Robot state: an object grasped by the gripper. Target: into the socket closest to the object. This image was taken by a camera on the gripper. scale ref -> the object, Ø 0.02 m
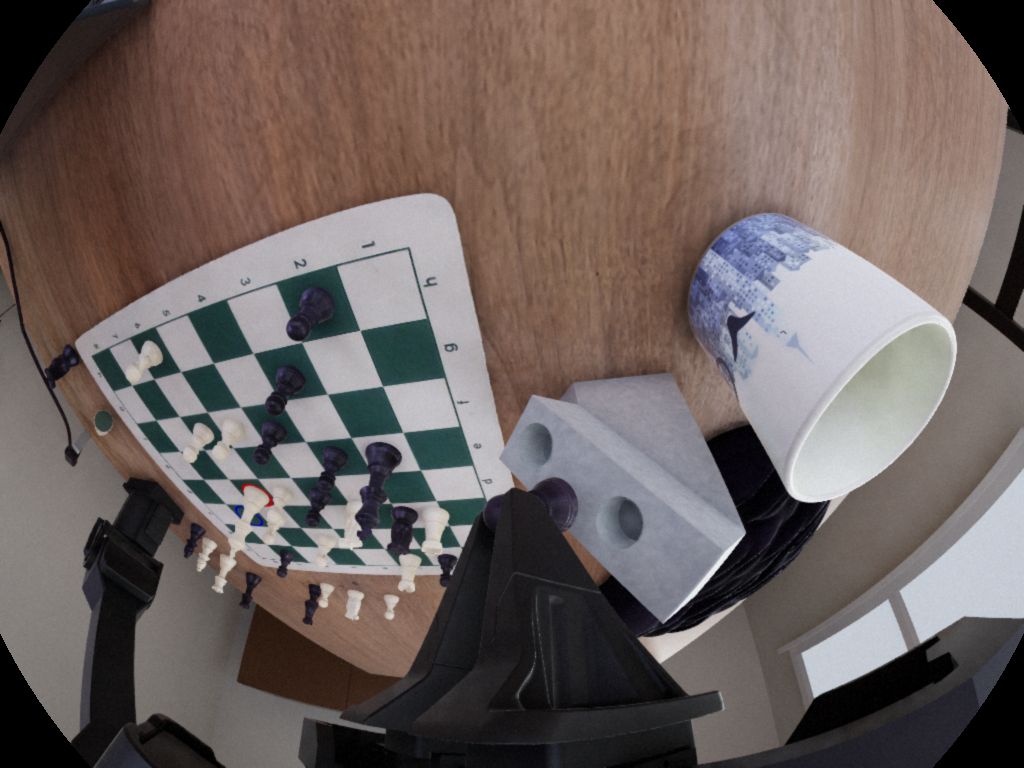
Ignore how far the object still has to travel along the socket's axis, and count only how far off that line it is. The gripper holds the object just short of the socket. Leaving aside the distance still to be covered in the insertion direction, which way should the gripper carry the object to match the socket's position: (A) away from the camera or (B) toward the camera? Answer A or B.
B
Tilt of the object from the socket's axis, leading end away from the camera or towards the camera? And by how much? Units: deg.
0 deg
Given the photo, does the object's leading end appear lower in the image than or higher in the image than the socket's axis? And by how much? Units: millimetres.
10.5 mm higher
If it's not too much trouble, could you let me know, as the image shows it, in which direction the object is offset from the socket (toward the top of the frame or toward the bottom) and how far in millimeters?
Toward the top of the frame, 10.5 mm
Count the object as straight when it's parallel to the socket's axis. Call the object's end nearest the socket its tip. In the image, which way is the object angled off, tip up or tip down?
Tip up
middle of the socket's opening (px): (618, 522)
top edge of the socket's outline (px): (614, 496)
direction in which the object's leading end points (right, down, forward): [0.69, 0.12, 0.71]
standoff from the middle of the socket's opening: 26.5 mm
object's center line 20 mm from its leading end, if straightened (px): (515, 509)
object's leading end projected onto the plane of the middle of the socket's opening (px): (595, 500)
